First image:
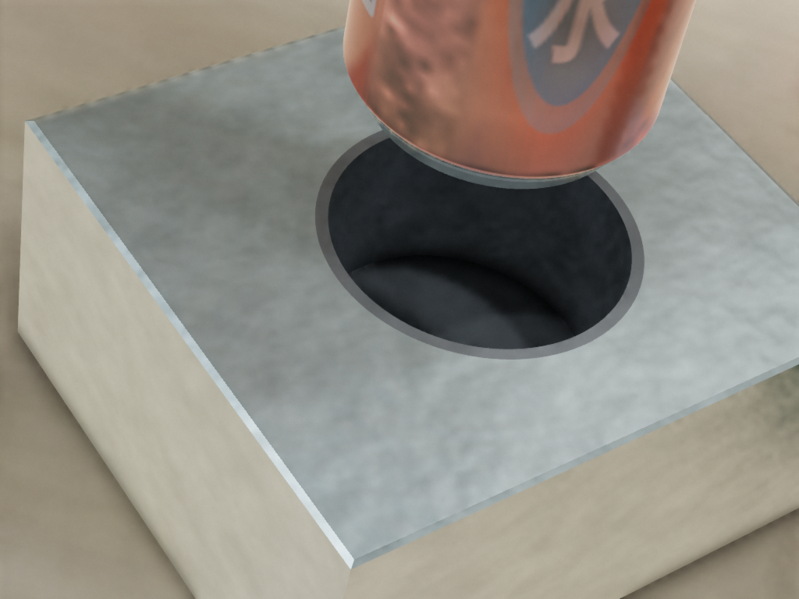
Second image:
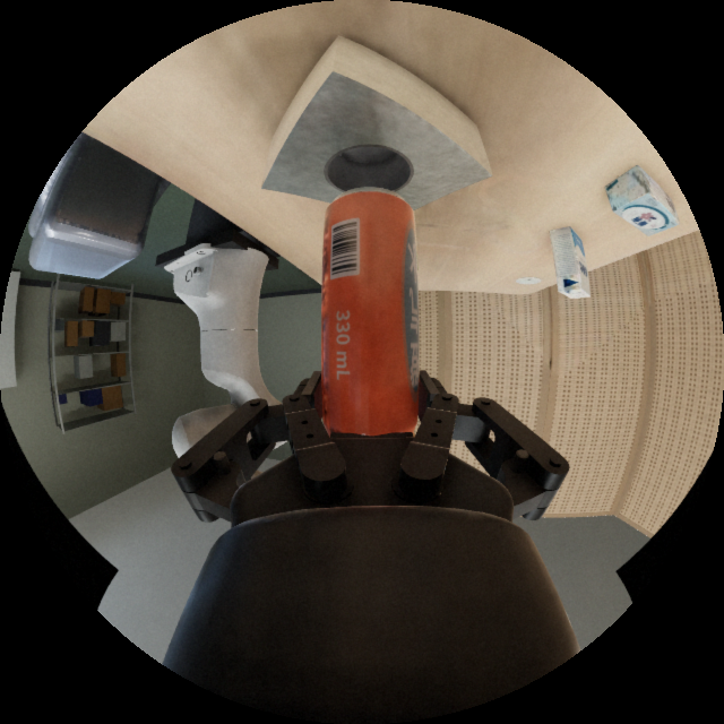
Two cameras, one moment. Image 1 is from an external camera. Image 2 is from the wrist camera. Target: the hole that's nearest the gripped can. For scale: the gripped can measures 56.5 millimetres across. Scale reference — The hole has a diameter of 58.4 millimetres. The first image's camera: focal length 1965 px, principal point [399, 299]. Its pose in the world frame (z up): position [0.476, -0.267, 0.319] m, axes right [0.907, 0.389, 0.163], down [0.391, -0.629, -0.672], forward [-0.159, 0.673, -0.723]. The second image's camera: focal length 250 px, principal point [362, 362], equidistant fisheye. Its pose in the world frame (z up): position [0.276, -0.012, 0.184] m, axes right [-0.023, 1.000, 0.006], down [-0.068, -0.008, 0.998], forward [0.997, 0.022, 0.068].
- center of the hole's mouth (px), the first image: [481, 232]
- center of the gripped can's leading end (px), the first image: [495, 95]
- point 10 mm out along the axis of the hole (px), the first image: [491, 194]
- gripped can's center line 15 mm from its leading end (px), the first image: [512, 30]
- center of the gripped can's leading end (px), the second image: [369, 207]
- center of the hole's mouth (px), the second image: [368, 173]
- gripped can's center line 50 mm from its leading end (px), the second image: [369, 278]
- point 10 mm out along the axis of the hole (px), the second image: [369, 183]
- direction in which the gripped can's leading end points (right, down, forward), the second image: [0.00, -1.00, -0.05]
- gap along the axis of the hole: 33.1 mm
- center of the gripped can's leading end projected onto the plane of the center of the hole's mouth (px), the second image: [368, 170]
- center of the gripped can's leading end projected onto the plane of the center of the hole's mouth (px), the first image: [461, 226]

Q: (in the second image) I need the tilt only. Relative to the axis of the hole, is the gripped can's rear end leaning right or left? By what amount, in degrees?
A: 0°

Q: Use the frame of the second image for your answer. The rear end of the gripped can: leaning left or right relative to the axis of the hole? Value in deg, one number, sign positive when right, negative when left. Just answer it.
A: 0

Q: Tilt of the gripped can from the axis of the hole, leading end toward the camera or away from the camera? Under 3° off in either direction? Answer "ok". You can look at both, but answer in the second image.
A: ok

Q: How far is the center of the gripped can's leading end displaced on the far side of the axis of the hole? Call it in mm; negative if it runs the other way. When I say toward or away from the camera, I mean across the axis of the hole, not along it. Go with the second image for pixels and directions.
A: -3.9

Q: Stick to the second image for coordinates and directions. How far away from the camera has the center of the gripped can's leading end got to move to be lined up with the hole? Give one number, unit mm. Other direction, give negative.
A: 3.9
